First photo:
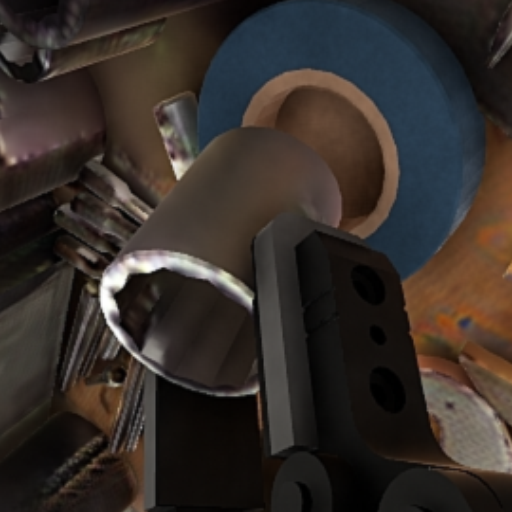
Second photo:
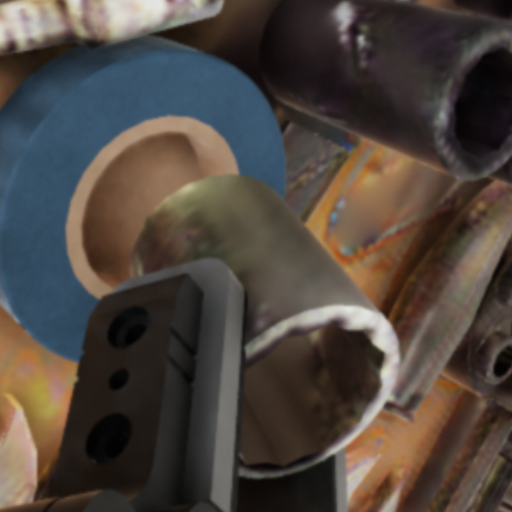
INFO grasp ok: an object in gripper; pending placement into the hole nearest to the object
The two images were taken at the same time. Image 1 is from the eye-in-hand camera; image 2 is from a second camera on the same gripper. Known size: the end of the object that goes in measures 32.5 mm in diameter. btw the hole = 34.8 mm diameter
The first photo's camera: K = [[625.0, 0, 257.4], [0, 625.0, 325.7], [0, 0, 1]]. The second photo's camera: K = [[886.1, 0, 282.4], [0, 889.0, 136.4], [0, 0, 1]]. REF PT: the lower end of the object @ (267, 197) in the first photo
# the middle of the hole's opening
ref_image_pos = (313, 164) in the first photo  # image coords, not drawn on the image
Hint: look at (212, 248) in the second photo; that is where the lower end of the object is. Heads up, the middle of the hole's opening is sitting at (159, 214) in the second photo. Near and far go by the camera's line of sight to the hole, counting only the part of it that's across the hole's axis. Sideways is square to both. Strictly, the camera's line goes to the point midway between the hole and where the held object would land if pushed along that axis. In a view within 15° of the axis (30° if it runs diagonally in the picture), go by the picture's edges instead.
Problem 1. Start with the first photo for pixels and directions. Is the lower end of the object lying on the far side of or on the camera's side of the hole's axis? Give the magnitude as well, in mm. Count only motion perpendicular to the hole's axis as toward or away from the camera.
0.5 mm to the far side
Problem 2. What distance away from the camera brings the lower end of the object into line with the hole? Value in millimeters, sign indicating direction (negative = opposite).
-0.5
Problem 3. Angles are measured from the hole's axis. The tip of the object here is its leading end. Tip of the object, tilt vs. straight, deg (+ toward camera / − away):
-3°
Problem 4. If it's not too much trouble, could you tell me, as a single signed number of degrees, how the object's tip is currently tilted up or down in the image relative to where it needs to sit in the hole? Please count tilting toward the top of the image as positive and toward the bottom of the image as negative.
+17°
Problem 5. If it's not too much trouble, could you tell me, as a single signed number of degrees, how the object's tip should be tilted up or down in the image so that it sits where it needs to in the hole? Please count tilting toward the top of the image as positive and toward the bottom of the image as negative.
-17°
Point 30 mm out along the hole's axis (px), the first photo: (239, 214)
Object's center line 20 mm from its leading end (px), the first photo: (232, 257)
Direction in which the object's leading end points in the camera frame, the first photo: [0.34, -0.70, 0.63]
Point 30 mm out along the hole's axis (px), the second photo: (247, 270)
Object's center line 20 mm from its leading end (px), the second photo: (253, 314)
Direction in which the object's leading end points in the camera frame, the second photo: [-0.42, -0.47, 0.78]
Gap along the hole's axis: 19.5 mm
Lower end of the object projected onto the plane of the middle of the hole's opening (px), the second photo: (157, 213)
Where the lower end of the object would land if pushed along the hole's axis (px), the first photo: (312, 166)
